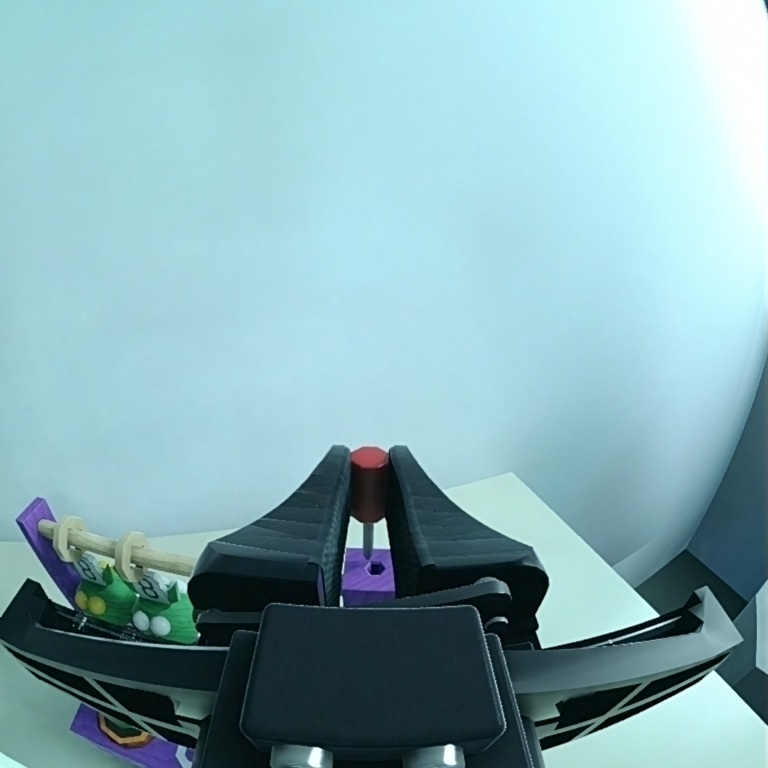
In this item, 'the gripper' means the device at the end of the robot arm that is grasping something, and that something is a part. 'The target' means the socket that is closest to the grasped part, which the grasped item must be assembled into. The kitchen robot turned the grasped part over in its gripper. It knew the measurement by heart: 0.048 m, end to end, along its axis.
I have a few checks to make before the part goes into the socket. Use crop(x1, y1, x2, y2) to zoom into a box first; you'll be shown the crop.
crop(310, 500, 410, 600)
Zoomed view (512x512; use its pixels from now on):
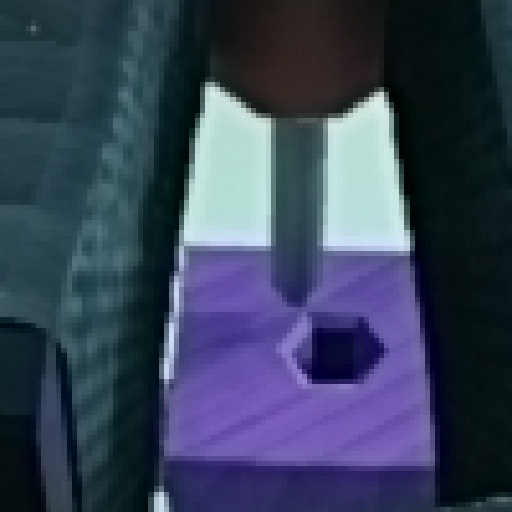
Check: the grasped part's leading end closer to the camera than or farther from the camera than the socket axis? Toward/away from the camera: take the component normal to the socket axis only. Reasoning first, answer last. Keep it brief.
Leading end at [295, 298], socket at [332, 349]
Gap along the axis ≈ 2.7 mm
Pushed straight in, it lands at [296, 321]
Its miss has a component of 28.2 px farther from the camera
Scale that way ≈ 9.81 px/mm
Offset = 28.2 / 9.81 = 2.9 mm
So: farther
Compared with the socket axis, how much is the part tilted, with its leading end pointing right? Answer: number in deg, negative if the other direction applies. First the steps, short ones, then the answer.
Leading end at [295, 298]
20 mm back along its center line: [299, 108]
If it were straight, that would be at [293, 111]
The difference has a component of 5.2 px right
At about 14.53 px/mm, that's 5.2 / 14.53 = 0.4 mm
Its upper end leans asin(0.4 / 20) = 1° that way, so its leading end points left
So: -1
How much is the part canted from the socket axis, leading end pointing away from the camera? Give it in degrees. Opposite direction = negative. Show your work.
If it were straight, the part would be seen about 41° from end-on
It's seen about 42° from end-on
Its upper end leans 42 - 41 = 1° farther from the camera, so its leading end points closer to the camera
So: -1
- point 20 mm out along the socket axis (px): [333, 168]
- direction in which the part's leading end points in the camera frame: [-0.04, 0.93, 0.37]
